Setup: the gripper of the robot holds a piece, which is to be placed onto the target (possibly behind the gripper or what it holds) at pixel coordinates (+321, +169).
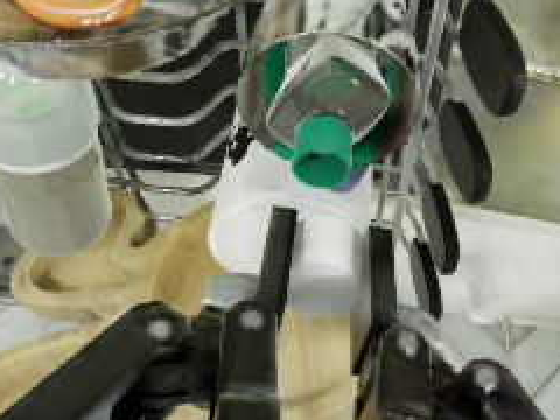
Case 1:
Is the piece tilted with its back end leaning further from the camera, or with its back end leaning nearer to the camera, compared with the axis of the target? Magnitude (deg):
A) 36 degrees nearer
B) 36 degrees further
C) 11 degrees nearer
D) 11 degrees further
C
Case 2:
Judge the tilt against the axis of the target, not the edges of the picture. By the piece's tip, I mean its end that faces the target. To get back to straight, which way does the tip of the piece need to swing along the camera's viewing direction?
Toward the camera
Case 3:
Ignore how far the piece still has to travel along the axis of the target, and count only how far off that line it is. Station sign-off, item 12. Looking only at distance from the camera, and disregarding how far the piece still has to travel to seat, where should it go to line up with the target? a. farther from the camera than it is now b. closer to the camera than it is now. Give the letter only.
a
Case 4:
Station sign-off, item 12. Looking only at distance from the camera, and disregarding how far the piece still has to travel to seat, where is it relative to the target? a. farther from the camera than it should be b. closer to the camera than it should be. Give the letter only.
b
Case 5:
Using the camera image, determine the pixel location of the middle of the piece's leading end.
(321, 244)
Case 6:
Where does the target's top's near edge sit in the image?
(323, 149)
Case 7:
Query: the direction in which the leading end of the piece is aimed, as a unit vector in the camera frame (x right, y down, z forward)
[-0.01, -0.63, 0.78]
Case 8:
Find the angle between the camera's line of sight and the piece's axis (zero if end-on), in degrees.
45 degrees
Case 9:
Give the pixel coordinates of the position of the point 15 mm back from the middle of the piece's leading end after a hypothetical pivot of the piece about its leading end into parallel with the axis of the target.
(318, 288)
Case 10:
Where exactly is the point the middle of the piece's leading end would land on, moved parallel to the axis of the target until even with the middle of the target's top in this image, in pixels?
(329, 158)
